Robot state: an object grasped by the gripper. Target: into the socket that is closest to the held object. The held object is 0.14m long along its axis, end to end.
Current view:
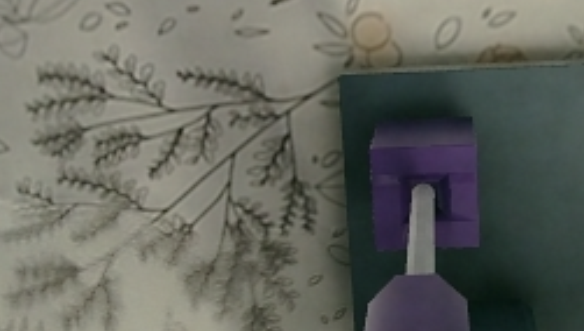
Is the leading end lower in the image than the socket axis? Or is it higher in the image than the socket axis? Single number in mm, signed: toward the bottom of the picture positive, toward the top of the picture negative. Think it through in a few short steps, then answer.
Leading end at [423, 191], socket at [425, 198]
Gap along the axis ≈ 4.6 mm
Pushed straight in, it lands at [423, 187]
Its miss has a component of 11.2 px toward the top of the picture
Scale that way ≈ 3.96 px/mm
Offset = 11.2 / 3.96 = 2.8 mm
Answer: -2.8
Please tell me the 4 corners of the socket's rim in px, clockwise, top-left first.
[401, 176], [447, 175], [449, 219], [403, 221]
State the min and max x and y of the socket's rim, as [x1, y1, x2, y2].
[401, 175, 449, 221]
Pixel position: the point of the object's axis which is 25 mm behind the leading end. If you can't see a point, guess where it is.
[422, 220]
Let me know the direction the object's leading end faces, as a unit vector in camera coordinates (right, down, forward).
[0.03, -0.24, 0.97]
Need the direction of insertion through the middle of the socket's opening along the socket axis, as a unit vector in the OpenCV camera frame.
[0.04, -0.25, 0.97]
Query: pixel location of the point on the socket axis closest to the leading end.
[424, 203]
